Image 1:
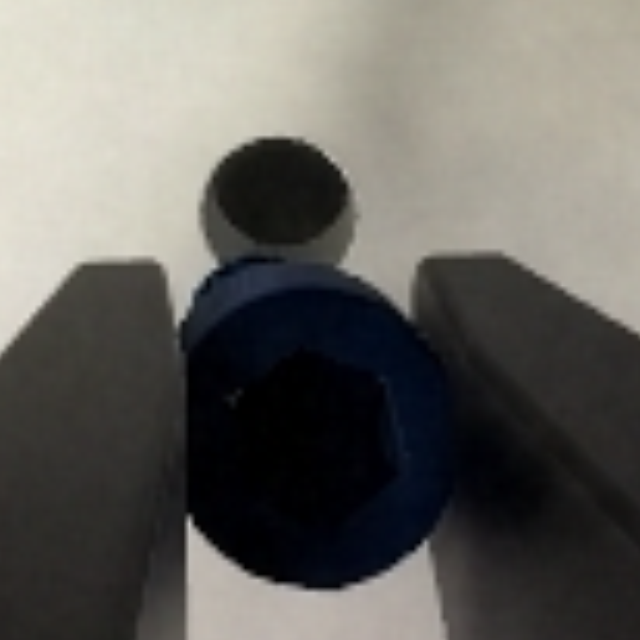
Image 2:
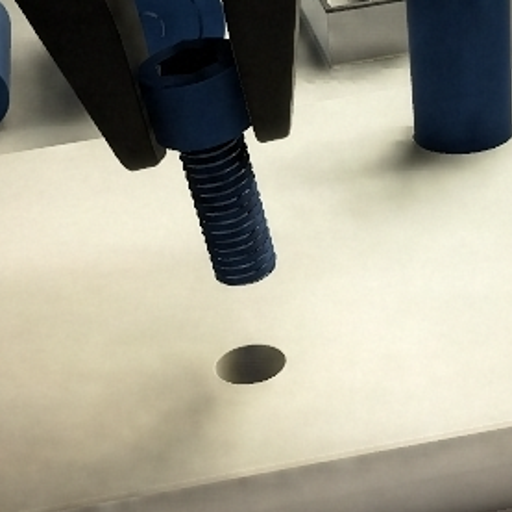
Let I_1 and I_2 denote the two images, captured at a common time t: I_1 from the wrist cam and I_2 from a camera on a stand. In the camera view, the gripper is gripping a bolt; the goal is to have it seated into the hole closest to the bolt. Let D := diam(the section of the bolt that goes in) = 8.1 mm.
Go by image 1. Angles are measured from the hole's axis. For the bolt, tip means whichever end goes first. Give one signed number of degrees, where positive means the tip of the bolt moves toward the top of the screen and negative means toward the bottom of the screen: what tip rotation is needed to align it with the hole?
4

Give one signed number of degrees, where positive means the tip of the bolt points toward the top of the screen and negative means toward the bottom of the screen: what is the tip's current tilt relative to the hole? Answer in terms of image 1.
-4

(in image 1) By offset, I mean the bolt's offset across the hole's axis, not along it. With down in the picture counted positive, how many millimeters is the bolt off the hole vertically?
4.2 mm

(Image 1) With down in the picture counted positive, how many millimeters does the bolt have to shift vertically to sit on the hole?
-4.2 mm

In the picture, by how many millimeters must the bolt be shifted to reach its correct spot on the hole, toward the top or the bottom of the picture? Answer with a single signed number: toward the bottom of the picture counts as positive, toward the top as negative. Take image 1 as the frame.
-4.2 mm

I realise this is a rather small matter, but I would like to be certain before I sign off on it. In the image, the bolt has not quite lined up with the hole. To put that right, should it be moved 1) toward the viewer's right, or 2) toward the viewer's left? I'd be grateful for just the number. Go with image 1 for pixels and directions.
1

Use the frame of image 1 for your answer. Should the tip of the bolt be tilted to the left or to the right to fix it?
The tip should be tilted to the right.
